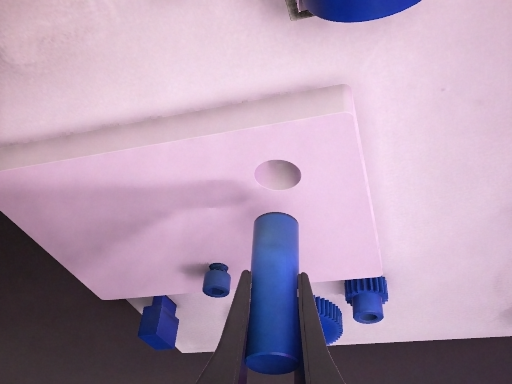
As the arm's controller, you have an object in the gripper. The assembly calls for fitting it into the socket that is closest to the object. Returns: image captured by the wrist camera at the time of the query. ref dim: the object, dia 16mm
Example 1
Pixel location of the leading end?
(276, 224)

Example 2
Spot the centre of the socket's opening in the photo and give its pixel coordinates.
(277, 175)

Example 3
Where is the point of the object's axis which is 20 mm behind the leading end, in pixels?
(274, 274)

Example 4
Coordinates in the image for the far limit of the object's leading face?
(275, 238)

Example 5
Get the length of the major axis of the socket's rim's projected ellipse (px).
46

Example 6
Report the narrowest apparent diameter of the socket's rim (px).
30

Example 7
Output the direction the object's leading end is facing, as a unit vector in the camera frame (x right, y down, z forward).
[0.05, -0.76, 0.65]

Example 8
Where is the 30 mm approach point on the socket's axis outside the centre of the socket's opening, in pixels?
(274, 246)

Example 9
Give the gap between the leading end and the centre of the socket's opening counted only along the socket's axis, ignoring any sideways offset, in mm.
16.6

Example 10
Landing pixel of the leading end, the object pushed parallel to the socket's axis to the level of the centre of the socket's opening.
(277, 188)

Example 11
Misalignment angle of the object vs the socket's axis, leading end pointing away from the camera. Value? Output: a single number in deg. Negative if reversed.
2

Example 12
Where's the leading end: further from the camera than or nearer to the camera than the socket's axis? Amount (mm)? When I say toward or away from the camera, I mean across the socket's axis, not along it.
7.1 mm further

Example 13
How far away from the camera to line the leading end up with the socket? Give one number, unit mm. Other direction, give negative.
-7.1
